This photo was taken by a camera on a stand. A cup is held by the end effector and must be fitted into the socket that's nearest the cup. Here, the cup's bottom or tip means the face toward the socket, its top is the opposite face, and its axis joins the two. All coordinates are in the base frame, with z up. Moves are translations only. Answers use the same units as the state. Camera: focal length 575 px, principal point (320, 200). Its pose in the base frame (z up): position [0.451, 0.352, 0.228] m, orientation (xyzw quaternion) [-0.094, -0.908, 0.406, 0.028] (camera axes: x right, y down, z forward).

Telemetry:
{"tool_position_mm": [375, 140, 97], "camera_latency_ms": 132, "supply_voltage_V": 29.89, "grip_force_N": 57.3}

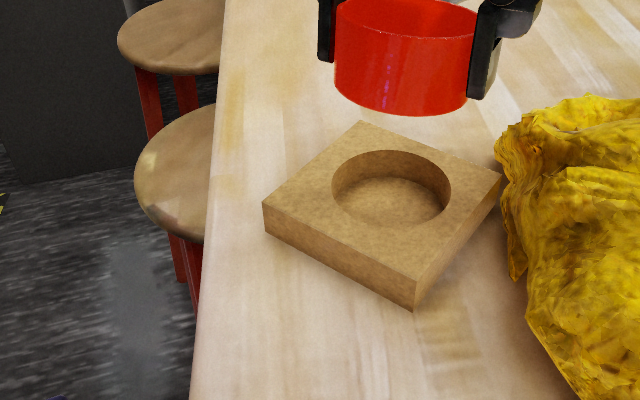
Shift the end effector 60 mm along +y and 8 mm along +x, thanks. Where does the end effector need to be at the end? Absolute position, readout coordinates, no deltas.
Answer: [383, 200, 97]
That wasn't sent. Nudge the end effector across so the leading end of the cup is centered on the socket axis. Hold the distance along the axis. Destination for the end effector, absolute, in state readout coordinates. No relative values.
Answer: [375, 136, 97]
